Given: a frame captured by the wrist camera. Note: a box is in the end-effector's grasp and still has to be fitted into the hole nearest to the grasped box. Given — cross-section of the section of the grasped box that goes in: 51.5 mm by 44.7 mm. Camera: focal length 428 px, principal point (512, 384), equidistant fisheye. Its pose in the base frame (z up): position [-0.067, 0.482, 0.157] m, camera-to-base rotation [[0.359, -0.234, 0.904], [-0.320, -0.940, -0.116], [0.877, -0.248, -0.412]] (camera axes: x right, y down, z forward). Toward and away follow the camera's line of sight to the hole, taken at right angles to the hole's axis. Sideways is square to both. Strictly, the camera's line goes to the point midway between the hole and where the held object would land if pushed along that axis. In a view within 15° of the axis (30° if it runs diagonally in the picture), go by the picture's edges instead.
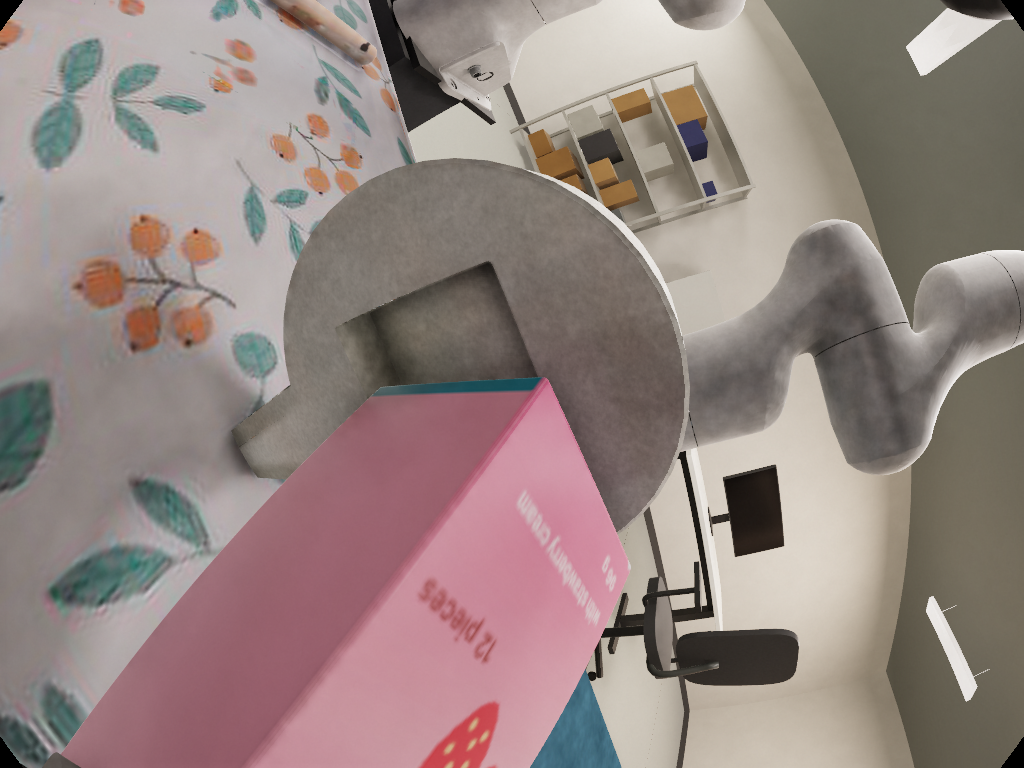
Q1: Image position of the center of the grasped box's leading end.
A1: (506, 478)
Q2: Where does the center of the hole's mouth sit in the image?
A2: (448, 400)
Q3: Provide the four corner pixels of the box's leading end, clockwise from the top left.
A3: (381, 385), (550, 369), (634, 564), (483, 534)
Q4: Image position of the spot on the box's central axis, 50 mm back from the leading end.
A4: (358, 681)
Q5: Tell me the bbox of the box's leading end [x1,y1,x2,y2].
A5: [381, 369, 634, 564]
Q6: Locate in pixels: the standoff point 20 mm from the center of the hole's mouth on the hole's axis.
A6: (406, 443)
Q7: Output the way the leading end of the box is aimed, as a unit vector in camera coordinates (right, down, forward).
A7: [0.49, -0.59, 0.64]
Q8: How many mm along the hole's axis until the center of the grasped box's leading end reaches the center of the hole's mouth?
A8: 12.8 mm
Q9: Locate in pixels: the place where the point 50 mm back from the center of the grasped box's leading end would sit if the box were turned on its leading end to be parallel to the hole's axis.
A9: (389, 686)
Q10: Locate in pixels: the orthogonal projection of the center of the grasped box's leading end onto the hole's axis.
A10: (423, 426)
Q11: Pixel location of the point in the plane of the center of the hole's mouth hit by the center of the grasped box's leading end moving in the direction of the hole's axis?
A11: (523, 446)
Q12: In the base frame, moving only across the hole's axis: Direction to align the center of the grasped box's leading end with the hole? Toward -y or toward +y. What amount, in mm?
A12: +y, 15.7 mm
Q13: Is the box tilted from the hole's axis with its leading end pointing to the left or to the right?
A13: Right
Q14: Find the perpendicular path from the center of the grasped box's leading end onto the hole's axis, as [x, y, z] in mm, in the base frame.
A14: [-2.8, 15.7, -13.4]
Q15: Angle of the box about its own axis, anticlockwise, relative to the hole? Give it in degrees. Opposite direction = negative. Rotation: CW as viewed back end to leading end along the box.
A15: -2
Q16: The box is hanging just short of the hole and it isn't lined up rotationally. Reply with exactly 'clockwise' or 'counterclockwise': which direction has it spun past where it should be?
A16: clockwise
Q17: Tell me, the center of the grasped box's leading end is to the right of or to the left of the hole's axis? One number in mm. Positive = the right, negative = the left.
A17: 20.7
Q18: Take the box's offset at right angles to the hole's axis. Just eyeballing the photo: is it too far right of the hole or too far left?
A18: It's too far right.
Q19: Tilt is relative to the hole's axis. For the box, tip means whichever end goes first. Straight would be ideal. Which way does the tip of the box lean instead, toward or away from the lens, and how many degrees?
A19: Toward the lens, 20°
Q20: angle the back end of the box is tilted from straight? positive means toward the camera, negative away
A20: -20°
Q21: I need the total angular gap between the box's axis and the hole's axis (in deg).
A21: 20°
